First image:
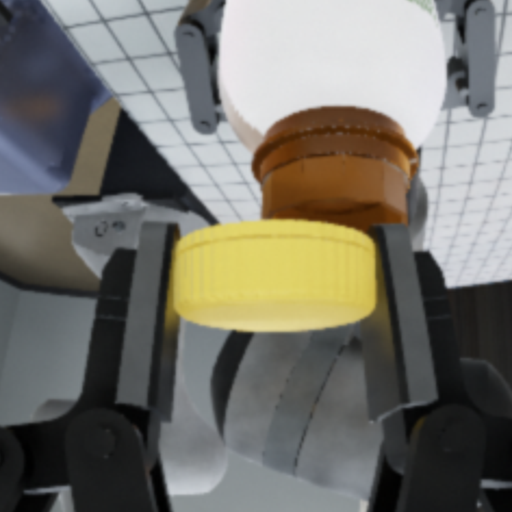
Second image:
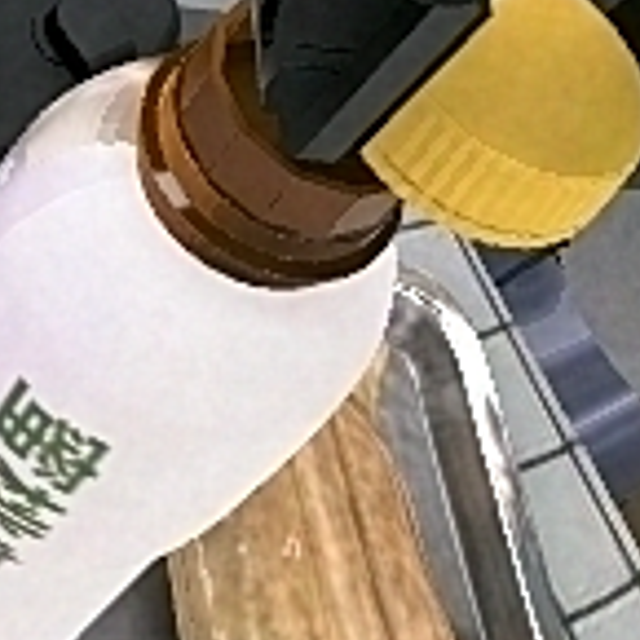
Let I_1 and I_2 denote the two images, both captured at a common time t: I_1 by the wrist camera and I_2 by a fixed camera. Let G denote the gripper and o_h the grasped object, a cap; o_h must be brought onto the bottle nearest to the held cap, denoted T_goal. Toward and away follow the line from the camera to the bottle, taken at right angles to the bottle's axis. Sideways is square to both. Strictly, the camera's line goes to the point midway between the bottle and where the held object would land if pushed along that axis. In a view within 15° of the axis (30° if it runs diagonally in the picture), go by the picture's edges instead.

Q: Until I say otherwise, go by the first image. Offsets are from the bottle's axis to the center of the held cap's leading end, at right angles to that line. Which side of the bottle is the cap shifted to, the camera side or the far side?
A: The camera side, 11 mm.
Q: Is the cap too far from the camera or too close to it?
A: Too close to the camera, by 11 mm.
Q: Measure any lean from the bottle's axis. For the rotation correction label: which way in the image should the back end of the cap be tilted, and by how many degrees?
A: Left, 3°
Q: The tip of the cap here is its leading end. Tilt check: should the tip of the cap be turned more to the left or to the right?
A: right
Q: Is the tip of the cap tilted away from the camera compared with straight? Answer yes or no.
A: no
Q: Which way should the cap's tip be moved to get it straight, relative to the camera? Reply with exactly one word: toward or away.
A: away
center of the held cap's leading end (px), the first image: (274, 252)
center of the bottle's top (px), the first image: (335, 228)
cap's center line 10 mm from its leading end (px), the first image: (274, 300)
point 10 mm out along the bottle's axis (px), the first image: (334, 270)
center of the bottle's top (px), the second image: (329, 85)
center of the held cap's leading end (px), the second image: (472, 116)
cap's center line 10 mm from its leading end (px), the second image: (510, 68)
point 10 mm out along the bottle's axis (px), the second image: (366, 39)
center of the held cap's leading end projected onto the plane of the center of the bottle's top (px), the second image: (432, 158)
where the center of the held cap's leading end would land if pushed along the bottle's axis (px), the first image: (277, 208)
